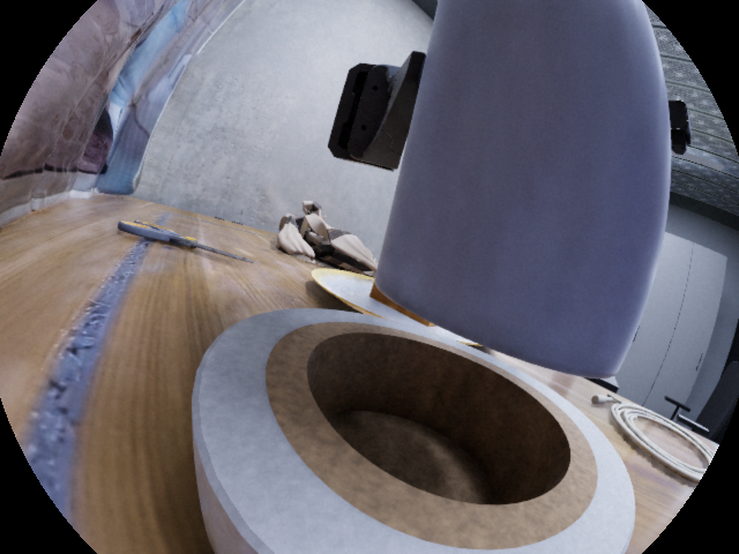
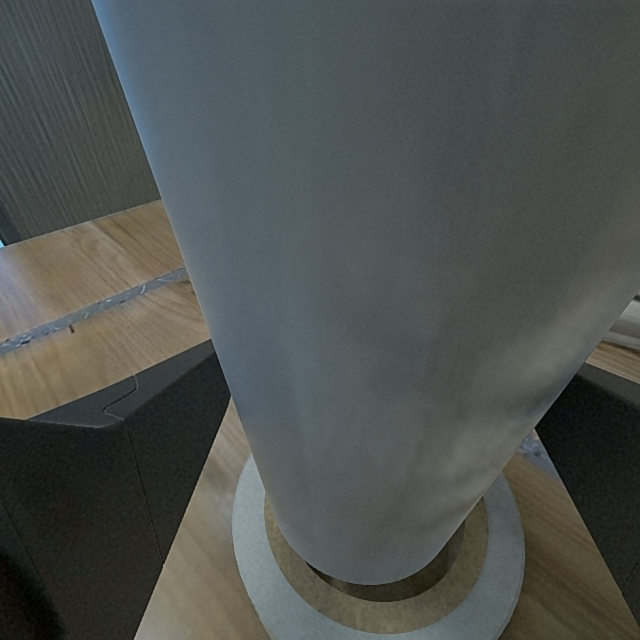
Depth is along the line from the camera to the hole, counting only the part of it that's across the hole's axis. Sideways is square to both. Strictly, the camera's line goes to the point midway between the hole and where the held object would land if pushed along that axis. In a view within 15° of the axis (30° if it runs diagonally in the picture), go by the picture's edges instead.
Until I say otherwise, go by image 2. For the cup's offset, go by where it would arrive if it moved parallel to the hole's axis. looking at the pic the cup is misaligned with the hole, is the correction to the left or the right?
to the right
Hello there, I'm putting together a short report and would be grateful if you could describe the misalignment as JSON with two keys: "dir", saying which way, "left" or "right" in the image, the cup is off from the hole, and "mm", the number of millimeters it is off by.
{"dir": "left", "mm": 5.5}
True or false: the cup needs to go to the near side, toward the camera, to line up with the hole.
False
